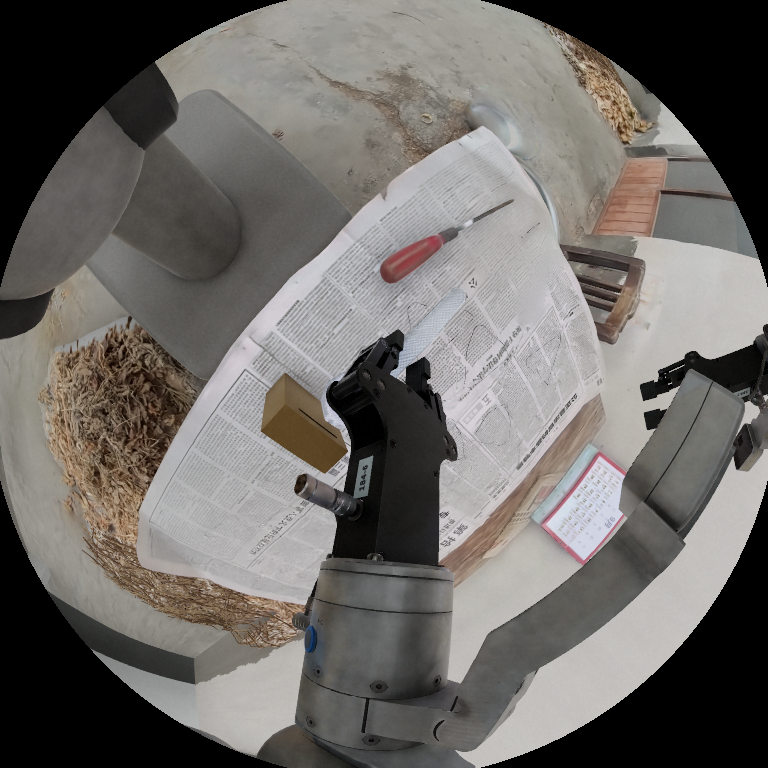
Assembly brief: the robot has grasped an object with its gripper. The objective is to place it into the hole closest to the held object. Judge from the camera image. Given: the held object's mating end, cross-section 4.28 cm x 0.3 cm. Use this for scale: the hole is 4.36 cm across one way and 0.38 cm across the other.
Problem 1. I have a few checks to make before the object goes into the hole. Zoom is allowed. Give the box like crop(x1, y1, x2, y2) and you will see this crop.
crop(240, 250, 480, 490)
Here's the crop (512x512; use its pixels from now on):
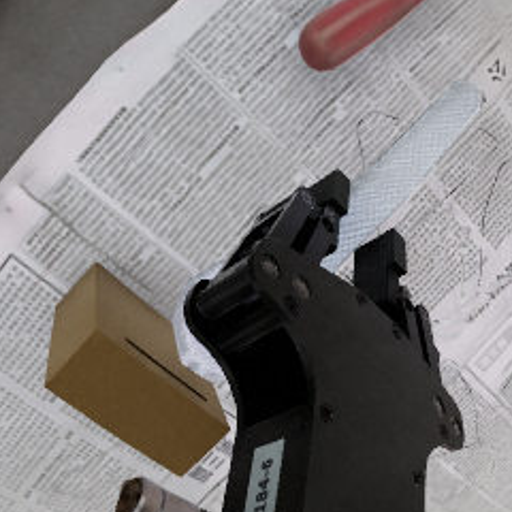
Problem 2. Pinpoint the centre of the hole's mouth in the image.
(167, 371)
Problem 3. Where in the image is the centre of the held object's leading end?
(193, 371)
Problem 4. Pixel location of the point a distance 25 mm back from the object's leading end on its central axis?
(239, 325)
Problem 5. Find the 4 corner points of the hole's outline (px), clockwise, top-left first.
(124, 336), (206, 398), (207, 403), (125, 340)
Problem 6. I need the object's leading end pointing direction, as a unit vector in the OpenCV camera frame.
[-0.71, 0.70, 0.12]
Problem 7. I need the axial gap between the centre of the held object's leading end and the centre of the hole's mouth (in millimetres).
9.3
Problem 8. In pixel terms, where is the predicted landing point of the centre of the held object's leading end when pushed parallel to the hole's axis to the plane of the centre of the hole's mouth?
(177, 388)
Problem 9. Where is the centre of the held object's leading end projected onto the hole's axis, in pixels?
(183, 354)
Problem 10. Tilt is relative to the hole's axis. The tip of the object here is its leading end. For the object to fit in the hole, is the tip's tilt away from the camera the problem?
Yes
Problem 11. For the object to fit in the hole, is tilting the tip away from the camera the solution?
No
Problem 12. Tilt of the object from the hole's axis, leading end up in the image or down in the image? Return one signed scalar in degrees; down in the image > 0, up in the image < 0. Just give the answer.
0
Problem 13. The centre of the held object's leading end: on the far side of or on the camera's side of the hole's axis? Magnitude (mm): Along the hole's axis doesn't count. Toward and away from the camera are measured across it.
Unclear from this view: somewhere between 13.0 mm to the camera's side and 0.0 mm. I'd look again from closer, or from another side.
